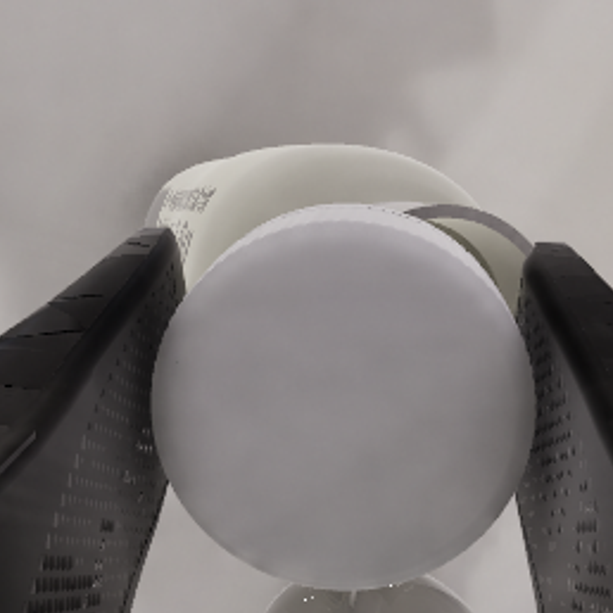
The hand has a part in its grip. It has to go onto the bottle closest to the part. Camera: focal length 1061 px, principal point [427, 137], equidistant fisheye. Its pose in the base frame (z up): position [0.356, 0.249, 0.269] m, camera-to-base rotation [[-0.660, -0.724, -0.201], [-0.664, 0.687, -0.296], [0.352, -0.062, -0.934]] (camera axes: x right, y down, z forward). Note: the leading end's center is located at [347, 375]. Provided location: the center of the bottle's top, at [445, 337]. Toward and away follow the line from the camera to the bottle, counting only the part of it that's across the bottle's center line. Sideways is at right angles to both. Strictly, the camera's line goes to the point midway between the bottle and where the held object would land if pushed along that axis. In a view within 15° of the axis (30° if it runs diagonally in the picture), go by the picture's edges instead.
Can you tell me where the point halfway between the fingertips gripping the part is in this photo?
[350, 309]

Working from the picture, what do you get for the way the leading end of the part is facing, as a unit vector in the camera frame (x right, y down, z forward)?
[-0.05, -0.01, 1.00]

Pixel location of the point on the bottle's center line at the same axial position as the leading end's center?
[472, 345]

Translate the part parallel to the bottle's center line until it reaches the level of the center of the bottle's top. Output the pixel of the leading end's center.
[326, 364]

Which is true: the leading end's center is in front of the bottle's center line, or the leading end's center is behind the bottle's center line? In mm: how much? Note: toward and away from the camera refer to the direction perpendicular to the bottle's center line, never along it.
13 mm in front

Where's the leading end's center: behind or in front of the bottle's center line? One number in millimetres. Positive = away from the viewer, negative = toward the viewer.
-13

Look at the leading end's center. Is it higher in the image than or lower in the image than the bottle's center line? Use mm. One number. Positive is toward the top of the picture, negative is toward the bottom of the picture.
-9

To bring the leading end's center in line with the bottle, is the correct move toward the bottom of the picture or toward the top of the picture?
up

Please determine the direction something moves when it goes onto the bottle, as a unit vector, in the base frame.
[0.00, 0.00, -1.00]

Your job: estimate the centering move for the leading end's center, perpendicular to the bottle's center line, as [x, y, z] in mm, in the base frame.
[-8.8, -12.7, 0.0]

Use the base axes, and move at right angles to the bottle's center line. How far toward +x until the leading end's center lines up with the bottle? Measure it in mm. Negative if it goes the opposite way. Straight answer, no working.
-9

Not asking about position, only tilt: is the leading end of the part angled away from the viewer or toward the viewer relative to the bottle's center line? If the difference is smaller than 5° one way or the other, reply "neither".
away

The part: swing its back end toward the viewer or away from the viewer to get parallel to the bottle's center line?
away

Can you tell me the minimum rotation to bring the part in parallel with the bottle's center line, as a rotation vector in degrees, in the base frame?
[16, -9, 0]

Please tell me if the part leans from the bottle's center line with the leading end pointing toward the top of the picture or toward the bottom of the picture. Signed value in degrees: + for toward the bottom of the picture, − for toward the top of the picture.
-11

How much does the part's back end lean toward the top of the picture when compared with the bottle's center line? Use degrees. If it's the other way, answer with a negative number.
-11

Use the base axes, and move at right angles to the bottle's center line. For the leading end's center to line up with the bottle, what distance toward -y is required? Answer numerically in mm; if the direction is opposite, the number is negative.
13
